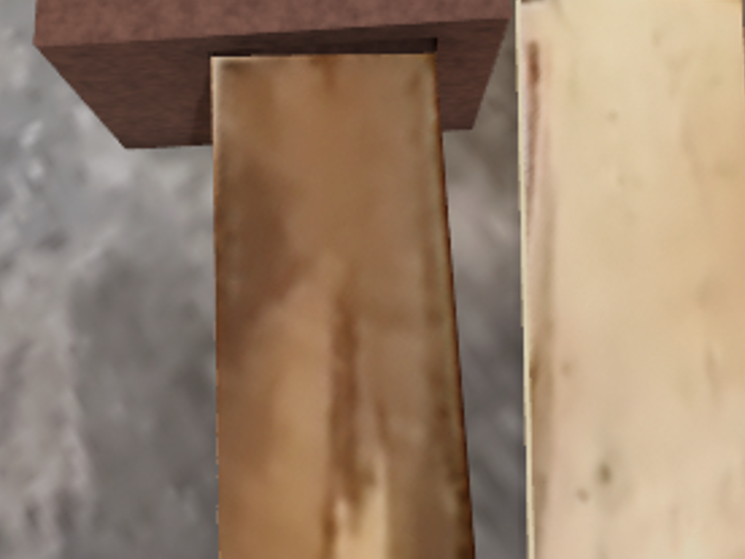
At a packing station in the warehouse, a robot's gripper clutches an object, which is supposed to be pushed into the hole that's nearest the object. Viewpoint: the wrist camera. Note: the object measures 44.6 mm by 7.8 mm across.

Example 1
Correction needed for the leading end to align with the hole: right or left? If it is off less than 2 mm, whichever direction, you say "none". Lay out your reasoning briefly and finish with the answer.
Leading end at (323, 58), hole at (322, 52)
Gap along the axis ≈ 0.6 mm
Pushed straight in, it lands at (323, 56)
Its miss has a component of 0.1 px right
Scale that way ≈ 4.96 px/mm
Offset = 0.1 / 4.96 = 0.0 mm
Answer: none

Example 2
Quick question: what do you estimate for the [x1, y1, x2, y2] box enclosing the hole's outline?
[206, 36, 438, 67]

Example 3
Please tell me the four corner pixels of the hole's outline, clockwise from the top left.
(206, 51), (438, 36), (435, 53), (213, 67)

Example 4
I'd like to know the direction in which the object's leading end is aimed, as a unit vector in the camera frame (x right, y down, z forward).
[-0.04, -0.92, 0.38]

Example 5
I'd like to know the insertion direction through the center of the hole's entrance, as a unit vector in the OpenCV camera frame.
[-0.04, -0.92, 0.38]

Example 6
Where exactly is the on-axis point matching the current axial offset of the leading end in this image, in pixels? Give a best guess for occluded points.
(323, 55)
